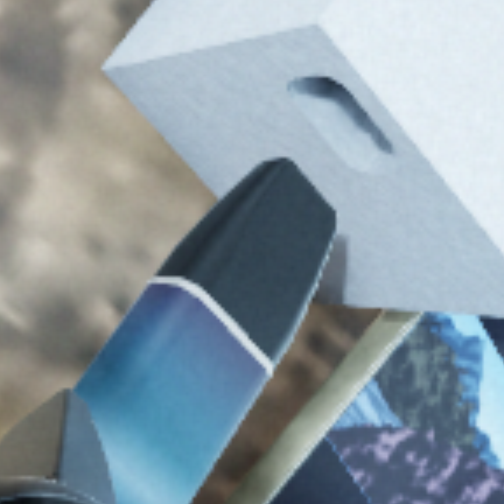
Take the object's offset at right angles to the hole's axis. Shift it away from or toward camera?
Away
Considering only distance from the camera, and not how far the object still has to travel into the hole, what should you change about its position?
Move it farther from the camera
